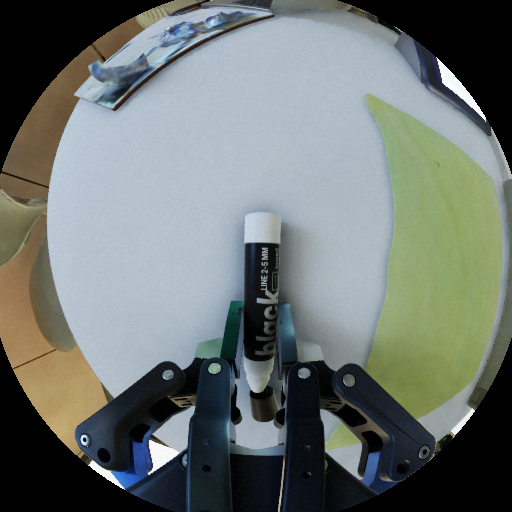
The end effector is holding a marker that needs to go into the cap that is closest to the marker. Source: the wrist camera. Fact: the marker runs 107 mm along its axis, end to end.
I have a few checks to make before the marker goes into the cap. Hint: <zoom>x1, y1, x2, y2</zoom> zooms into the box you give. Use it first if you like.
<zoom>200, 310, 310, 420</zoom>
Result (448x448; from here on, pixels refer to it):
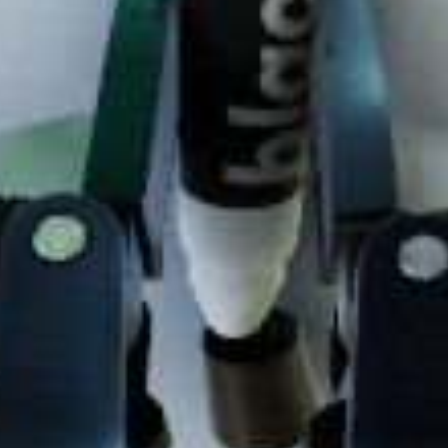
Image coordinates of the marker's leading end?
(234, 321)
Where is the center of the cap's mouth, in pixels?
(249, 334)
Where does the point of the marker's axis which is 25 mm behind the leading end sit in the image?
(239, 197)
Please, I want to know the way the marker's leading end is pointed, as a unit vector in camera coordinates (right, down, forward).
[-0.02, 1.00, -0.01]
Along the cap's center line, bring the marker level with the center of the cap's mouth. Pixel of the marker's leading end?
(237, 336)
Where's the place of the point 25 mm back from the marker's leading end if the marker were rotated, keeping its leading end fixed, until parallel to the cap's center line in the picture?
(211, 198)
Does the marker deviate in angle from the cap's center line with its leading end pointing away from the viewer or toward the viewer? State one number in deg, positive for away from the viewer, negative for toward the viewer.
1
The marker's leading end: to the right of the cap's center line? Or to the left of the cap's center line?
Left
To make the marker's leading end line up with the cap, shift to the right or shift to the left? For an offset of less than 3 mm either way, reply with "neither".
neither
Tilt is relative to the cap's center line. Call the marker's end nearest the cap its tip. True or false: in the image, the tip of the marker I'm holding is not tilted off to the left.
False
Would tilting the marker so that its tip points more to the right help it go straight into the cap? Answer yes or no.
yes
